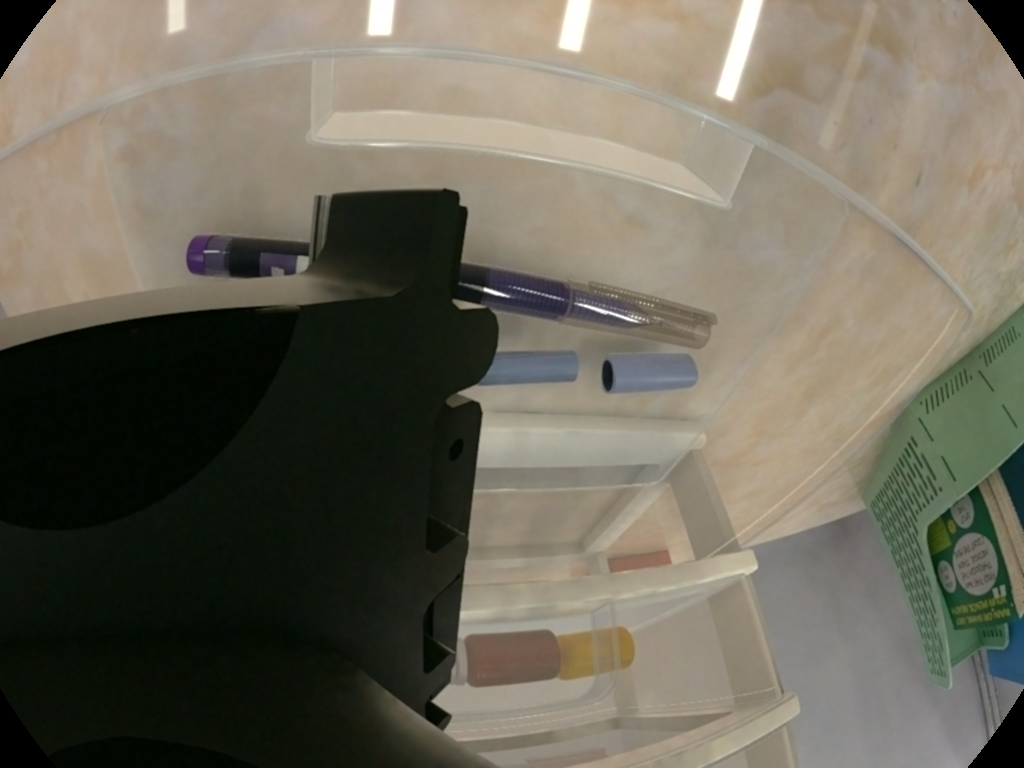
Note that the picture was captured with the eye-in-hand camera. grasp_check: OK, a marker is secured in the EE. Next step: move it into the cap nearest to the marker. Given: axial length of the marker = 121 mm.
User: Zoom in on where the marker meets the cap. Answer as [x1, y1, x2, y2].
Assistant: [500, 260, 690, 450]
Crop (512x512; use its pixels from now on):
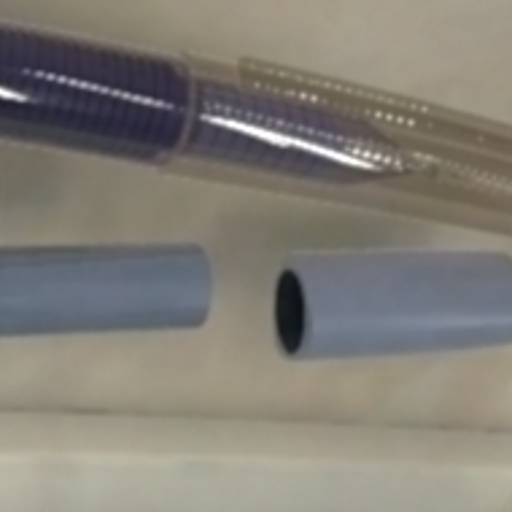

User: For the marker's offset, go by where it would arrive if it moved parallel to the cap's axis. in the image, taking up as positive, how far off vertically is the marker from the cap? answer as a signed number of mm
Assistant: +3.3 mm

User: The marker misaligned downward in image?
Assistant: No

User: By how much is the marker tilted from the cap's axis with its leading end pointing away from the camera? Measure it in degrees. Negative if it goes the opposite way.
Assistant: 7.3

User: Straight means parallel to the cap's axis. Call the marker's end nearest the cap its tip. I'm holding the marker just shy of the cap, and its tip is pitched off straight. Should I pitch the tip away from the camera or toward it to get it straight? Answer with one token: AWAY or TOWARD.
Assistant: TOWARD

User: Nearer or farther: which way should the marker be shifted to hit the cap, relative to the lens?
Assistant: Farther

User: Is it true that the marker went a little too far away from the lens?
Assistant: No
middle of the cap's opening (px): (289, 311)
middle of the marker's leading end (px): (194, 285)
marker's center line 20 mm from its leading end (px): (8, 291)
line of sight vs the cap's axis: 69.5°
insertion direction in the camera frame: [0.99, -0.05, 0.12]
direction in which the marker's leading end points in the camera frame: [0.97, -0.04, 0.25]

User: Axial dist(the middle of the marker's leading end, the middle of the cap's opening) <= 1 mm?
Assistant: no
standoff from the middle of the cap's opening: 13.5 mm
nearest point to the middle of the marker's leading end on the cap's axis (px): (176, 316)
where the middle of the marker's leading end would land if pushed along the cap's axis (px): (313, 280)
